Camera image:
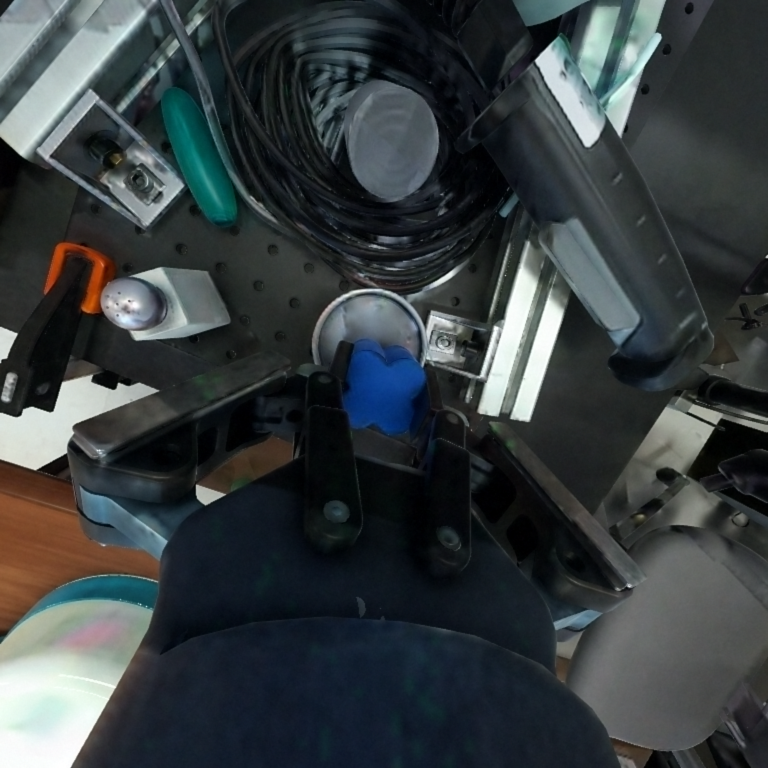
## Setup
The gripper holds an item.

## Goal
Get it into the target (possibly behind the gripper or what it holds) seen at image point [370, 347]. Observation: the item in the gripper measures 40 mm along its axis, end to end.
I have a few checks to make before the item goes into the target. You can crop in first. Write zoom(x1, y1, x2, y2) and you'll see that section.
zoom(220, 230, 460, 470)
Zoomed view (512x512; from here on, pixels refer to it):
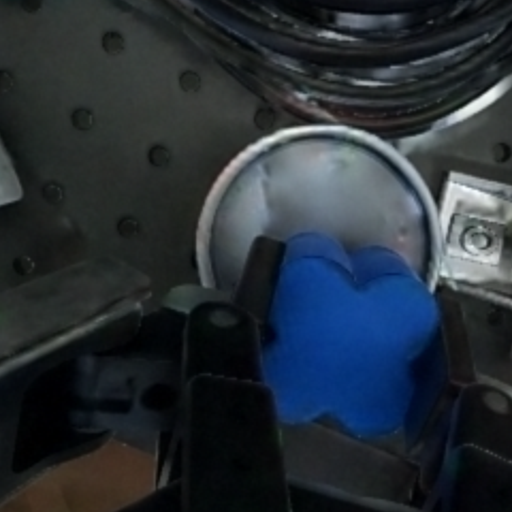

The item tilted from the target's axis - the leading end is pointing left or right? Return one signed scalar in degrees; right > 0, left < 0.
3

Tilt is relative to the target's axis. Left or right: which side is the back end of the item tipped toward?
Left

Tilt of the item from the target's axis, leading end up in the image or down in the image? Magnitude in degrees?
1° up

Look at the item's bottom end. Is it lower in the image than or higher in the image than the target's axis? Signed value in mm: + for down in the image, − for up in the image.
14.6

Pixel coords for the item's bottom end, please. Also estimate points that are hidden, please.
(335, 307)

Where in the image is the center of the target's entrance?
(322, 251)

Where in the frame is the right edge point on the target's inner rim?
(430, 249)

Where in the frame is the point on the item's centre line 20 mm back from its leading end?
(338, 326)

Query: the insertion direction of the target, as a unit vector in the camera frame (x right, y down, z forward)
[-0.12, -0.24, 0.96]

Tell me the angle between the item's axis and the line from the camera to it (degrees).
13

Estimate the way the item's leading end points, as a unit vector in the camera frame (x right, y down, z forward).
[-0.06, -0.26, 0.96]

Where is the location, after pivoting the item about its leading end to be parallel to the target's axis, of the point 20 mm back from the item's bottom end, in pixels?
(343, 325)

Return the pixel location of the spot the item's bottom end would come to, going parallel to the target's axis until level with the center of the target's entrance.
(334, 305)
